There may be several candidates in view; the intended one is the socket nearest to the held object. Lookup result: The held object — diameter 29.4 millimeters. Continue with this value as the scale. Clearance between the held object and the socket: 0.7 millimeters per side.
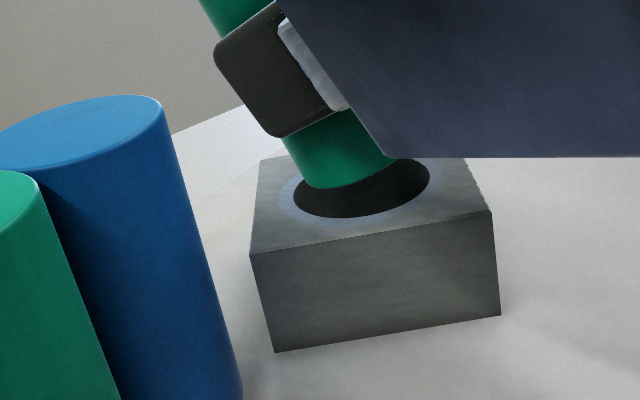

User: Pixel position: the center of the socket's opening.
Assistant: (360, 184)

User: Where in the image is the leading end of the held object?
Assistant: (365, 149)

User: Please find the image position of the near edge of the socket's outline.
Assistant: (365, 216)

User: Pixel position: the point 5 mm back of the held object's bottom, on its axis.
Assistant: (354, 130)

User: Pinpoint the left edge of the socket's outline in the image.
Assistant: (293, 196)

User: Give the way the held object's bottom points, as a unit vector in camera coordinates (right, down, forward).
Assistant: [0.47, 0.79, 0.39]

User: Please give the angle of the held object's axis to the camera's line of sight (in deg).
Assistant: 69

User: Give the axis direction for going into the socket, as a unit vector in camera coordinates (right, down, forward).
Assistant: [0.18, 0.88, 0.43]

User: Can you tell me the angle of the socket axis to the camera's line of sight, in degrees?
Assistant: 65

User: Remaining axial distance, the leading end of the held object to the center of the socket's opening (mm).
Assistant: 8.3 mm

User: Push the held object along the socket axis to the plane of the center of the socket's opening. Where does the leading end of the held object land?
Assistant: (371, 183)

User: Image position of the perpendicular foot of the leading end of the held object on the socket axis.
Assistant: (354, 150)

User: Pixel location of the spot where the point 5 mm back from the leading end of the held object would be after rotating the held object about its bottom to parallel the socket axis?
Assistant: (361, 128)

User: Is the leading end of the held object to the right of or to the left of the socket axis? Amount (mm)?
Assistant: 2.3 mm right

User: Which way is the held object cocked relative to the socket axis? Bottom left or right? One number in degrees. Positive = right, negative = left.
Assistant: 17
